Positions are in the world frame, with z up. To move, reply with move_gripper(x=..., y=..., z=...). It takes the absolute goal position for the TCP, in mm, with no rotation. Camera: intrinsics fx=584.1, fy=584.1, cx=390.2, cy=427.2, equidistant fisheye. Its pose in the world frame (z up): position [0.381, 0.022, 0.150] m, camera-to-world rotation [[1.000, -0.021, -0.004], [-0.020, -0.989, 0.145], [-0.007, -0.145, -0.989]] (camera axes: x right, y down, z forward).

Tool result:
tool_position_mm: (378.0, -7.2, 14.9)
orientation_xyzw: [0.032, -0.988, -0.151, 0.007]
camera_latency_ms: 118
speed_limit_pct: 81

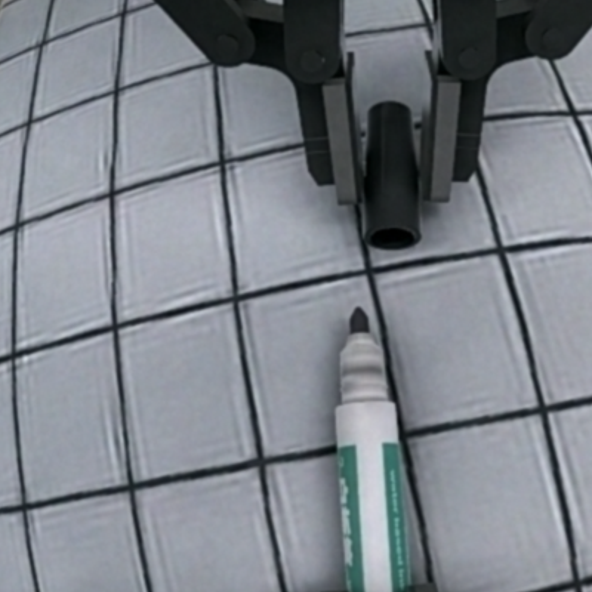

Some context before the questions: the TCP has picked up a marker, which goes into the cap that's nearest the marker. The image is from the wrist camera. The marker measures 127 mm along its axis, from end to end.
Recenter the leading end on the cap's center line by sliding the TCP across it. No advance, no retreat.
move_gripper(x=387.2, y=-7.2, z=14.1)

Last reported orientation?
[0.032, -0.988, -0.151, 0.007]

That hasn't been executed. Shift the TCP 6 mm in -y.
move_gripper(x=378.0, y=-13.2, z=14.9)
